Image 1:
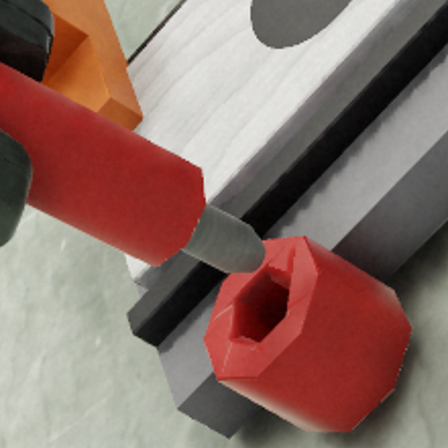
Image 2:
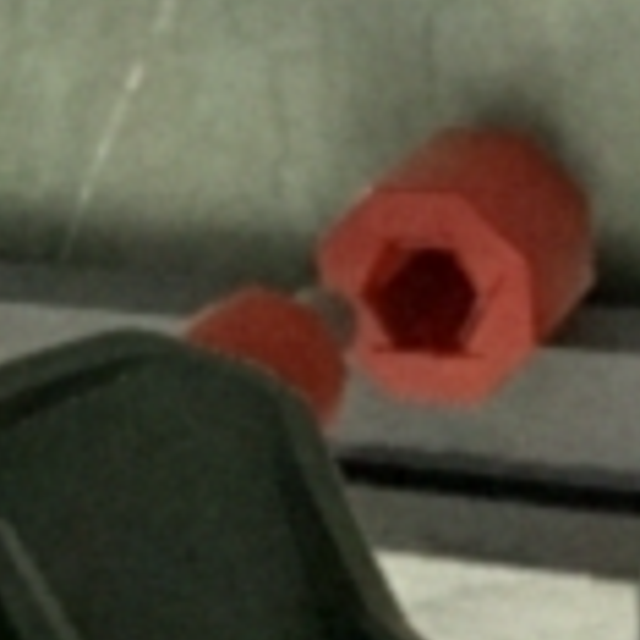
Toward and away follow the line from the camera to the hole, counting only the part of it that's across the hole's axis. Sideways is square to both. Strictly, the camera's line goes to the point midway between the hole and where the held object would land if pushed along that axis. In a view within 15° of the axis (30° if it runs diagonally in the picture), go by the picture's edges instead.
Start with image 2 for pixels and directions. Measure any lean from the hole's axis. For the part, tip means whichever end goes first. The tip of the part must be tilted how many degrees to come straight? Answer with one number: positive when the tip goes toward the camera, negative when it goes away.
+4°

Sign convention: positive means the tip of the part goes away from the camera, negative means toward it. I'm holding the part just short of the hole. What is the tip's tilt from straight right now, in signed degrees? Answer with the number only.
4

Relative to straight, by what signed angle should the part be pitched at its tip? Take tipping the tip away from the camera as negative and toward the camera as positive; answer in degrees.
+4°

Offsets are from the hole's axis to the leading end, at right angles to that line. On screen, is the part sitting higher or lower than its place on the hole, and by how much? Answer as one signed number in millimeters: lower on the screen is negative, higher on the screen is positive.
+3.9 mm

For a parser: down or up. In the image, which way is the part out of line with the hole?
up

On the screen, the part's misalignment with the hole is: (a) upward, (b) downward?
(a) upward

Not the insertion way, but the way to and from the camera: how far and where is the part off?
3.4 mm too far from the camera

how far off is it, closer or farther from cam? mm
farther, 3.4 mm

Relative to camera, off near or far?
Far
